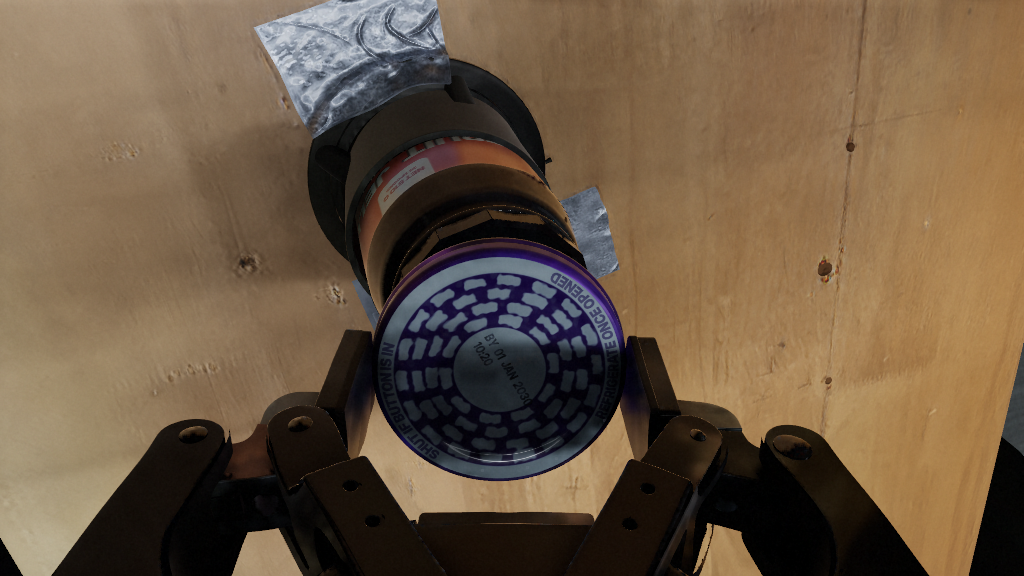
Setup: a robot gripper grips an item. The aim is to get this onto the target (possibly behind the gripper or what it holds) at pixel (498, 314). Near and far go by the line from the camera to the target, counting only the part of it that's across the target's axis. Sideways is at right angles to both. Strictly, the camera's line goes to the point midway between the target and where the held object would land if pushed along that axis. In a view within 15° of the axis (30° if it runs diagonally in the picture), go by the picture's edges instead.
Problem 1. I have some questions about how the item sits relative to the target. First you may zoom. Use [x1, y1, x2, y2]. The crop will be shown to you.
[220, 86, 710, 576]
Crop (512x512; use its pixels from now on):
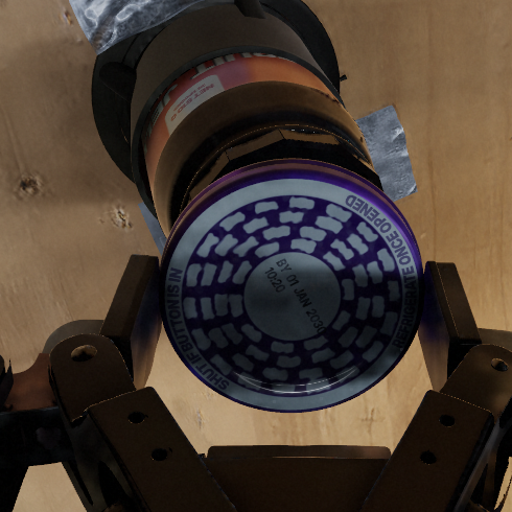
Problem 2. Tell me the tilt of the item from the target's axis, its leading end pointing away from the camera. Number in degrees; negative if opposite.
11
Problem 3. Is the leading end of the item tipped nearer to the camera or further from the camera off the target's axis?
further
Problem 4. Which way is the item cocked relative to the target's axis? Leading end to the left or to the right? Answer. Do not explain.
right
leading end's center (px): (291, 284)
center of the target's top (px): (290, 238)
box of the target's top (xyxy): [184, 139, 391, 327]
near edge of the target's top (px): (248, 149)
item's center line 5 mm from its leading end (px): (292, 292)
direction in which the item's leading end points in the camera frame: [-0.03, -0.33, 0.94]
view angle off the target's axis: 31°
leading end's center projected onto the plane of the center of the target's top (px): (272, 241)
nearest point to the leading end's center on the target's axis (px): (312, 281)
